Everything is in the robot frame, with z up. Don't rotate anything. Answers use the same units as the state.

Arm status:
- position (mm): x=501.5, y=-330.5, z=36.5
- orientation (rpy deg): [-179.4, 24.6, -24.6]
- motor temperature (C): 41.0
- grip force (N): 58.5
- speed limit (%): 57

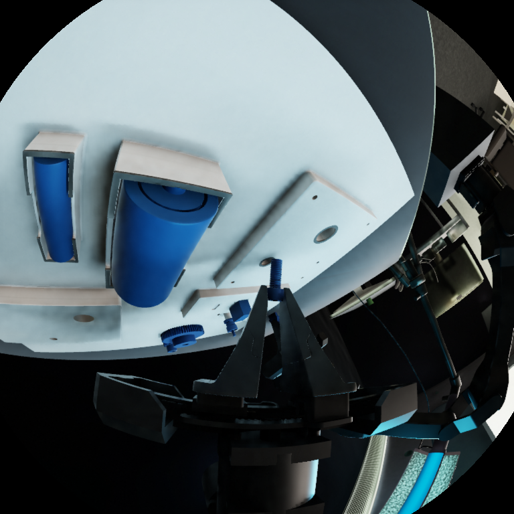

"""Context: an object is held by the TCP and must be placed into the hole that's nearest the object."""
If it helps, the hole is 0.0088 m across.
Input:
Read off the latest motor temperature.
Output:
41.0 C
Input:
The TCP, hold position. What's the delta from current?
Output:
x=0.0, y=0.0, z=0.0
